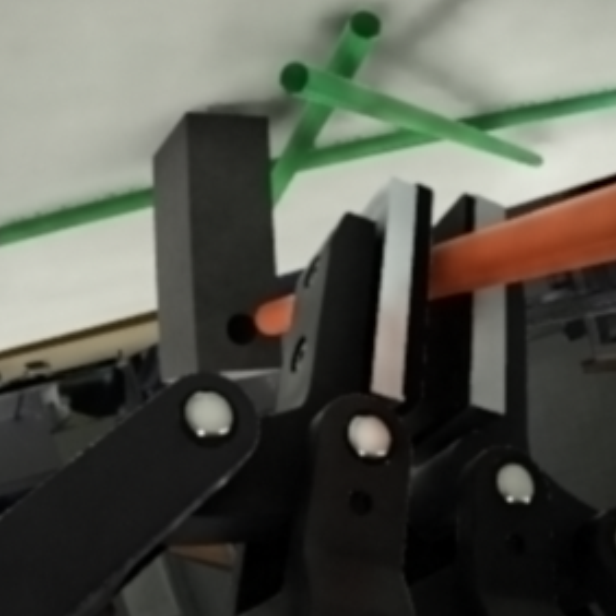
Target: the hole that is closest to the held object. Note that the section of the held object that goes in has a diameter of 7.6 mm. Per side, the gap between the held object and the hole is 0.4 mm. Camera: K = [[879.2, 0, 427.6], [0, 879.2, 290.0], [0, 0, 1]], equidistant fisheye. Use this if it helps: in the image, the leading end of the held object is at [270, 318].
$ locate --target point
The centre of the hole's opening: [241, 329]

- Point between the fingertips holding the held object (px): [424, 229]
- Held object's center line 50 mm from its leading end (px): [338, 299]

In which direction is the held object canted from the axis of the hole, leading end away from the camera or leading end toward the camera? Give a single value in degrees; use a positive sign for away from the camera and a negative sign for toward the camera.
5.1

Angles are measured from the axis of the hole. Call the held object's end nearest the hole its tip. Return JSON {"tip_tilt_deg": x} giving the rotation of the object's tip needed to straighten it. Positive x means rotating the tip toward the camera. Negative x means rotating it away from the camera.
{"tip_tilt_deg": 5.1}
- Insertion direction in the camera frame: [-0.49, 0.15, 0.86]
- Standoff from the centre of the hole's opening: 14.3 mm
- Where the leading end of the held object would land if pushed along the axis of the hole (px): [252, 325]
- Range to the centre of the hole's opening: 22.9 cm
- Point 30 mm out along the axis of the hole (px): [281, 315]
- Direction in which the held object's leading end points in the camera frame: [-0.43, 0.10, 0.90]
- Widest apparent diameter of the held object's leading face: 31 px
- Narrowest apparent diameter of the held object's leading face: 29 px

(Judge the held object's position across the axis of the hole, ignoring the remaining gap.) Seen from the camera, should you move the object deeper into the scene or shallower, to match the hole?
Shallower

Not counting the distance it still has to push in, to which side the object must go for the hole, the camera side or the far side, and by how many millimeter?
To the camera side, 3.2 mm.
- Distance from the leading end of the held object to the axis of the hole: 3.2 mm
